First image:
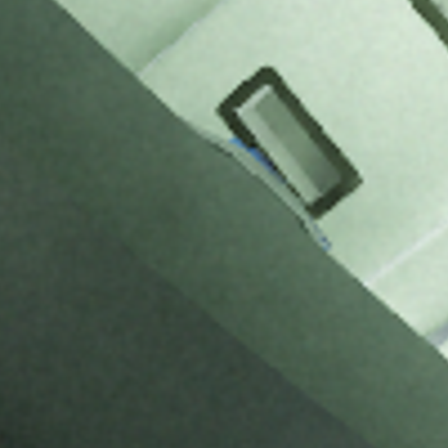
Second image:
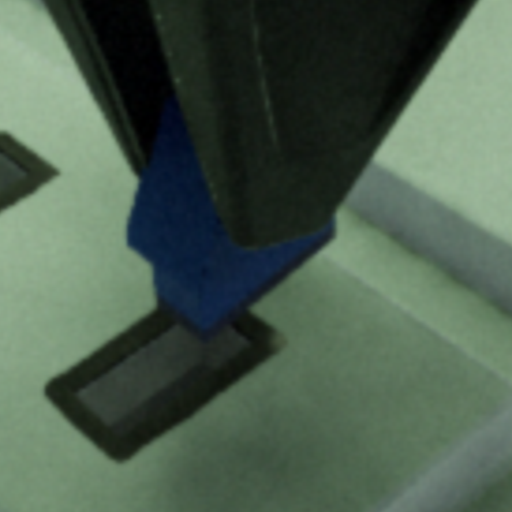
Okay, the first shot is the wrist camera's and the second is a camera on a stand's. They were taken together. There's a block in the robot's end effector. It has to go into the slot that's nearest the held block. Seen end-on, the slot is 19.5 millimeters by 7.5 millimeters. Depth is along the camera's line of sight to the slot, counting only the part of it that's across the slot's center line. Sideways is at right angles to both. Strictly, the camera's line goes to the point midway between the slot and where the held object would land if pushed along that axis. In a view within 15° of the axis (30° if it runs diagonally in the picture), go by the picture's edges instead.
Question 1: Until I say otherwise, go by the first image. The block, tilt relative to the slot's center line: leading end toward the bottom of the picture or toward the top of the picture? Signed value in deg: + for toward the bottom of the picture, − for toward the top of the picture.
6

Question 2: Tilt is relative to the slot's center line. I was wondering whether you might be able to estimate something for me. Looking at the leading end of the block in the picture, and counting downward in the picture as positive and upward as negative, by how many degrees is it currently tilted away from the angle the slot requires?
+6°

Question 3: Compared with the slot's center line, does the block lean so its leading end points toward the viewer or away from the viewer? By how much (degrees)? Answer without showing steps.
Toward, 1 degree

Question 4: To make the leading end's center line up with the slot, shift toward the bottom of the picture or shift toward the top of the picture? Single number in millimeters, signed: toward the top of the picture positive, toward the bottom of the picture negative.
7.9
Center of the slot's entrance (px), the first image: (287, 145)
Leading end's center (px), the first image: (279, 210)
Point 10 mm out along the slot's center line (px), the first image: (271, 153)
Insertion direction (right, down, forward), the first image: [0.26, 0.01, 0.96]
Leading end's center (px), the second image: (245, 271)
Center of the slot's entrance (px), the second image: (163, 366)
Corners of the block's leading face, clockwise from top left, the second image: (155, 304), (284, 203), (335, 238), (204, 344)
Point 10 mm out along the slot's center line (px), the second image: (164, 304)
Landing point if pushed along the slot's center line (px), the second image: (240, 351)
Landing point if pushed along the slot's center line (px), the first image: (299, 196)
